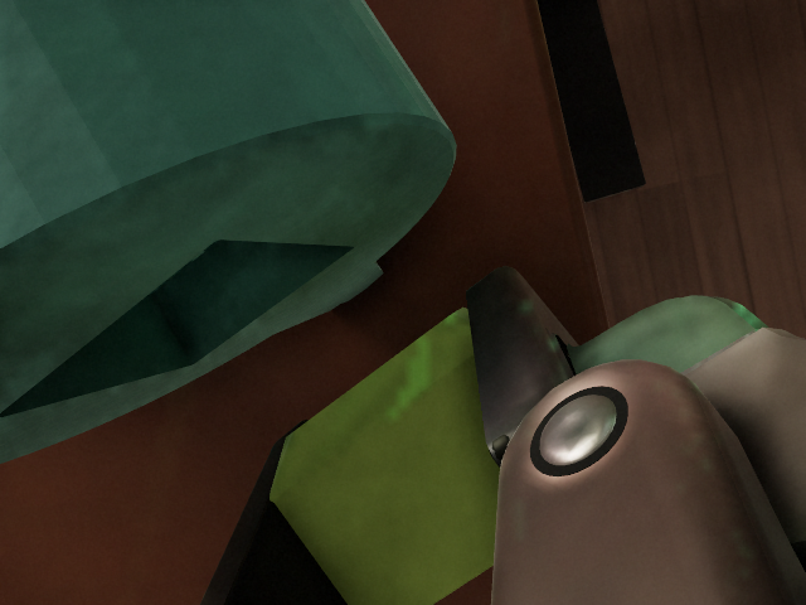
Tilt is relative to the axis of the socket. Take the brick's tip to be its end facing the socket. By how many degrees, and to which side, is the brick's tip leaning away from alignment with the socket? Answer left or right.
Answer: 5 degrees, left

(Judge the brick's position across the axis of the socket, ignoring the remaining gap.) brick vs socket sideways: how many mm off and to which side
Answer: 17.1 mm, right

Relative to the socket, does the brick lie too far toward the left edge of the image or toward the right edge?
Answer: It lies too far toward the right edge.

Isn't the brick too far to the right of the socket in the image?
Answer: Yes
